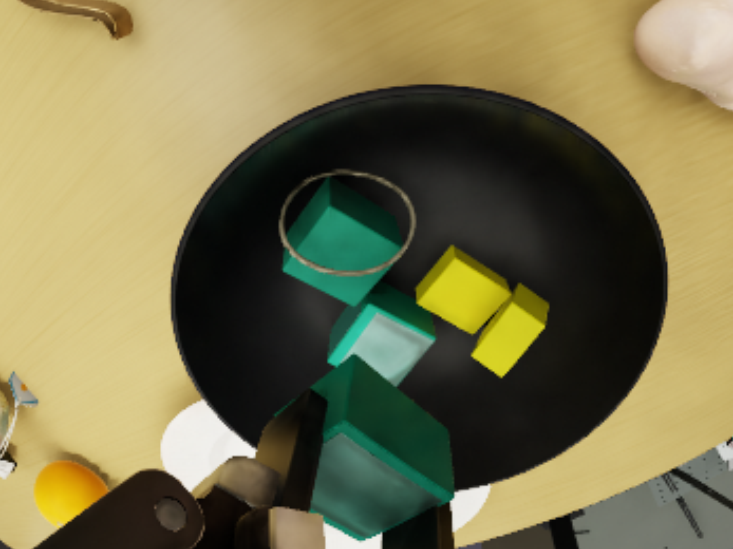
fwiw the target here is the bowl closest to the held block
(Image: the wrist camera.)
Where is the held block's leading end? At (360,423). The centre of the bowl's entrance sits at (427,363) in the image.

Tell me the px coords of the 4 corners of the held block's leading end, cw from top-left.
(273,413), (354,351), (449,429), (366,477)

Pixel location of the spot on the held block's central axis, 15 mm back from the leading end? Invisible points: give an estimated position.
(357,460)

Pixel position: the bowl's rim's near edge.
(434,93)

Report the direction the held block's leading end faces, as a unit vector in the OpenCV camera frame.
[0.03, -0.45, 0.89]

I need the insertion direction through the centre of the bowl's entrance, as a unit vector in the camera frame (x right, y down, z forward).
[0.00, -0.53, 0.85]

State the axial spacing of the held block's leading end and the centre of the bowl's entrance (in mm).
18.6 mm

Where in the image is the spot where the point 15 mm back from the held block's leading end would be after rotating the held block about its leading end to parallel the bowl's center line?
(358,463)

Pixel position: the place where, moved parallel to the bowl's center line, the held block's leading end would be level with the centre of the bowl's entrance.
(363,380)

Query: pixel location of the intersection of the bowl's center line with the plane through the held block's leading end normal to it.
(431,405)

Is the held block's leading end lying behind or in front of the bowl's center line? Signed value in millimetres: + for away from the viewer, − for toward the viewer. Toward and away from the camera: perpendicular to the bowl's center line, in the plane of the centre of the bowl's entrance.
7.5

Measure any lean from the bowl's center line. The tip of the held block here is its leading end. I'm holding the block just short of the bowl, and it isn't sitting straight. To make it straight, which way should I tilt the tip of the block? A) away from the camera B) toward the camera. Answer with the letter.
B

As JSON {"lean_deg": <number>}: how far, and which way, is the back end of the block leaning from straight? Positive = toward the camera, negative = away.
{"lean_deg": 6}
